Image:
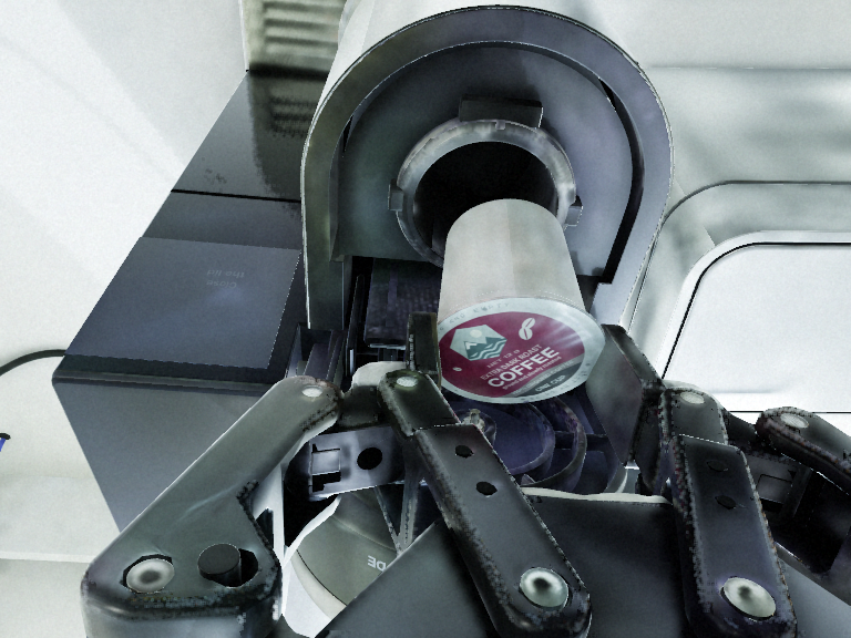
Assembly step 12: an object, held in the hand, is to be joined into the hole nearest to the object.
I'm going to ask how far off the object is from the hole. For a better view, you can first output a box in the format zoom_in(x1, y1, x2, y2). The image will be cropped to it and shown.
zoom_in(320, 60, 690, 430)
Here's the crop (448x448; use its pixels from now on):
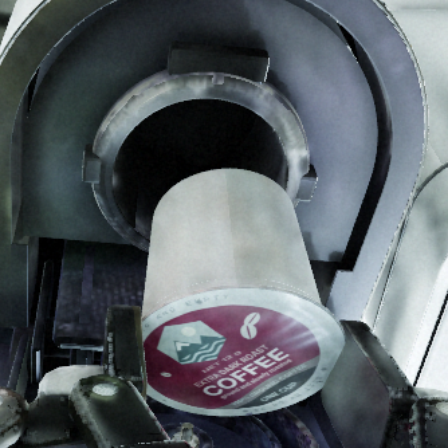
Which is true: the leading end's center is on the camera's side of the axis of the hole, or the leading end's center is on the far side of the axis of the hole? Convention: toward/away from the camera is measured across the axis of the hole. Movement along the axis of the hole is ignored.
far side
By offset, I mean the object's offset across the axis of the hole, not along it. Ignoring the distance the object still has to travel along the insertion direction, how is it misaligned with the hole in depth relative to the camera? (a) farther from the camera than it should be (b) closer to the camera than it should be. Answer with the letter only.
a
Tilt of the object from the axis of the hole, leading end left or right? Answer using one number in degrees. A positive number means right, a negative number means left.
2
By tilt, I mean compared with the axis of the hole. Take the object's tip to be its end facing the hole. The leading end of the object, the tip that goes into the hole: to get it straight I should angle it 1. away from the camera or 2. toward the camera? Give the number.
1
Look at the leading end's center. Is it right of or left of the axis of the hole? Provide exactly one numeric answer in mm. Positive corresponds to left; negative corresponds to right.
-5
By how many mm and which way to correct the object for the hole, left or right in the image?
5 mm left
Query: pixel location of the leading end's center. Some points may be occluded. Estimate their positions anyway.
(222,221)
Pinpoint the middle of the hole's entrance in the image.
(199,181)
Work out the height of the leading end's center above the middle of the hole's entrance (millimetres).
6 mm
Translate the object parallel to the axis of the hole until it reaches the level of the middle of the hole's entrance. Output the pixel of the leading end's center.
(220,209)
